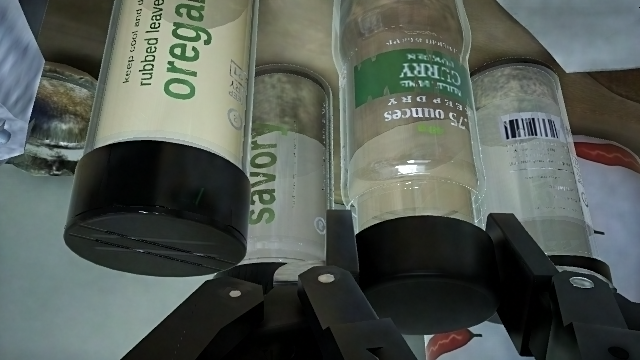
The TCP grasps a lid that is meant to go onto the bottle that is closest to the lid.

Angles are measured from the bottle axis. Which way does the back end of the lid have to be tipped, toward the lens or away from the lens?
Away from the lens

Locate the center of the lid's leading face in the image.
(418, 252)

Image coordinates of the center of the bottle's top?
(416, 237)

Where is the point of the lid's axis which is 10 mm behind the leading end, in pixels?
(420, 285)

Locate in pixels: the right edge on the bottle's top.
(485, 233)

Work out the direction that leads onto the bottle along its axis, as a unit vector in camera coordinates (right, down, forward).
[0.00, -0.89, 0.46]

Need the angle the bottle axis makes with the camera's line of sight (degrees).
68.2

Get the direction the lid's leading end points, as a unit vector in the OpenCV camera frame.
[0.03, -0.82, 0.57]

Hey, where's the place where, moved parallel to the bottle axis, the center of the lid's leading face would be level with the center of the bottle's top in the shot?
(417, 238)

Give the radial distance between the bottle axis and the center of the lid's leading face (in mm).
0.2
